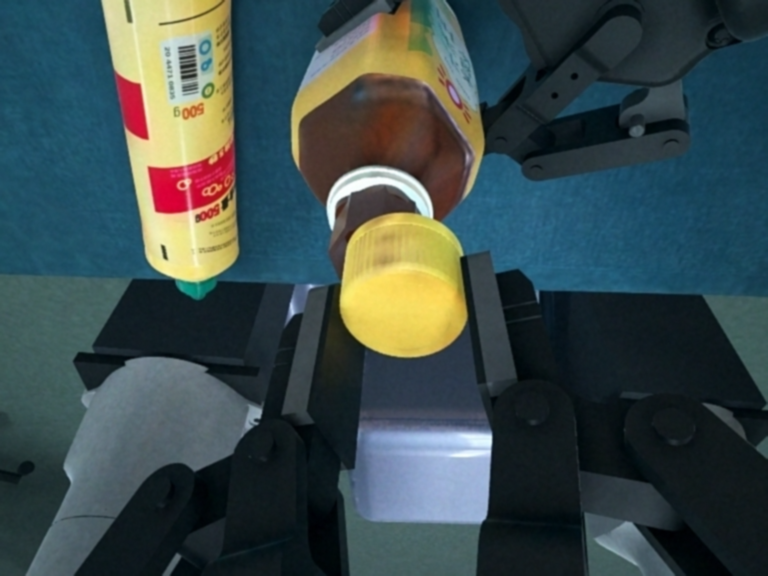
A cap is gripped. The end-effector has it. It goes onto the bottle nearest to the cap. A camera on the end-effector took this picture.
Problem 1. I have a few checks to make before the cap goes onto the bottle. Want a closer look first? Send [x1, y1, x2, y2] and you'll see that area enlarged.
[260, 140, 510, 390]
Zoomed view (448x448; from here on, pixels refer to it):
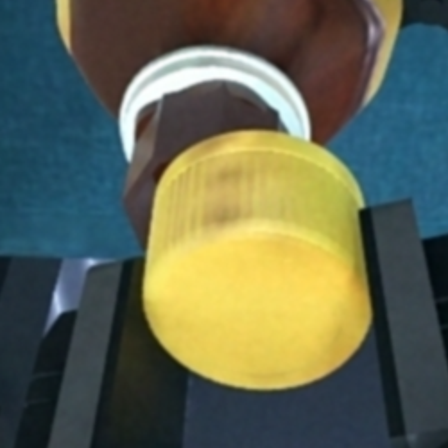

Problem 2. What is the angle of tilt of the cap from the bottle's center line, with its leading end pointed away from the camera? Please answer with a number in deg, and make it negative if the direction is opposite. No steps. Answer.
0

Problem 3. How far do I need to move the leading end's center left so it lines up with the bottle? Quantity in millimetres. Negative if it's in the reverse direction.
7.0

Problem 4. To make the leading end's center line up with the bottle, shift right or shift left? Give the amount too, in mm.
left, 7.0 mm

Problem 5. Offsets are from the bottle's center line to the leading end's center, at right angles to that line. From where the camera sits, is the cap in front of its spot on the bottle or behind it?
in front

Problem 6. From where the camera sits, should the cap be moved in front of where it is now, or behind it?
behind
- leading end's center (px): x=256, y=218
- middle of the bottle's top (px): x=207, y=213
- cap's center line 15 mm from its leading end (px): x=255, y=294
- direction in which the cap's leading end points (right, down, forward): [0.04, -0.68, 0.74]
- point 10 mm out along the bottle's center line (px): x=203, y=260
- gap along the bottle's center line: 3.2 mm
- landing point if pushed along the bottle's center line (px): x=257, y=204
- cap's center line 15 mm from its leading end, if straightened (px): x=254, y=293
